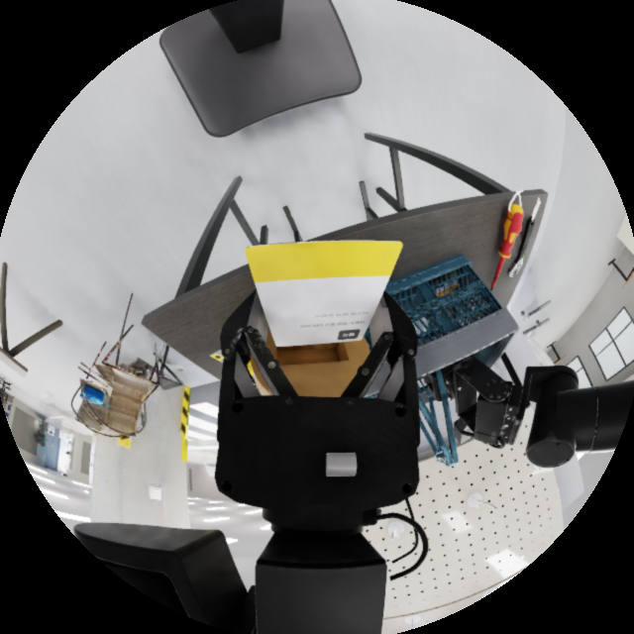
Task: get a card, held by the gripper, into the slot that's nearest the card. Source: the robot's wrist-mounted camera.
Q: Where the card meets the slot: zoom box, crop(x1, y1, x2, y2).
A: crop(210, 170, 470, 430)
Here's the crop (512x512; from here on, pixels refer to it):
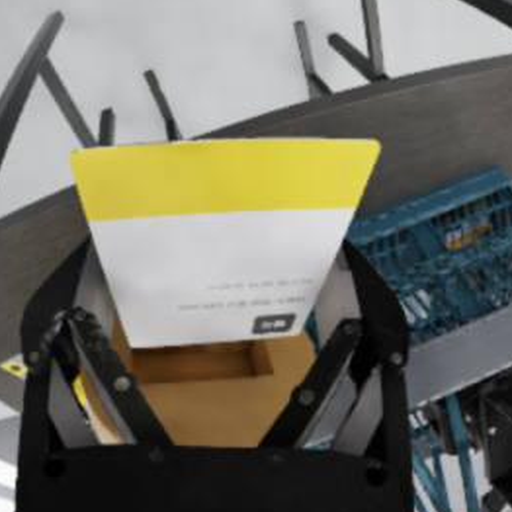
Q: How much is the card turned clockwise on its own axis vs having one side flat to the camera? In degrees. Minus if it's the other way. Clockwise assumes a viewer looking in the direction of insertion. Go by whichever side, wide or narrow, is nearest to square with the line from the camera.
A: -7.5
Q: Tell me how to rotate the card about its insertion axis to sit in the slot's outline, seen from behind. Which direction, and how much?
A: Counterclockwise, 3.1 degrees
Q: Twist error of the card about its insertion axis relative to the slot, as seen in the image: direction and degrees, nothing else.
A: clockwise 3.1°
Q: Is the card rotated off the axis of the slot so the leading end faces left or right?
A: Right
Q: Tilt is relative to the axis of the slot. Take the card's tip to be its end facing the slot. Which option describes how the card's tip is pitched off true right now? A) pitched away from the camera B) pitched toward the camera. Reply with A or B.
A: A
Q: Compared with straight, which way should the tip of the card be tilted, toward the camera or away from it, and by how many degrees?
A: Toward the camera, 11.6°
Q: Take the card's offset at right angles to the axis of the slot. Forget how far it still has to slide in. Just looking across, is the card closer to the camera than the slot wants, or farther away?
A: closer
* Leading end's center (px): [212, 310]
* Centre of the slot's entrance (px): [201, 353]
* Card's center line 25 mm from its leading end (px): [213, 279]
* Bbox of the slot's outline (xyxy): [129, 325, 274, 385]
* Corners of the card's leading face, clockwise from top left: [131, 285], [285, 275], [297, 336], [131, 348]
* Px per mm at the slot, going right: 2.0
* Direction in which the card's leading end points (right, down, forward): [-0.02, 0.51, 0.86]
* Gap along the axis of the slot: 41.5 mm
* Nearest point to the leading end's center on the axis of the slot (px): [212, 302]
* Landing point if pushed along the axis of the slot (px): [200, 360]
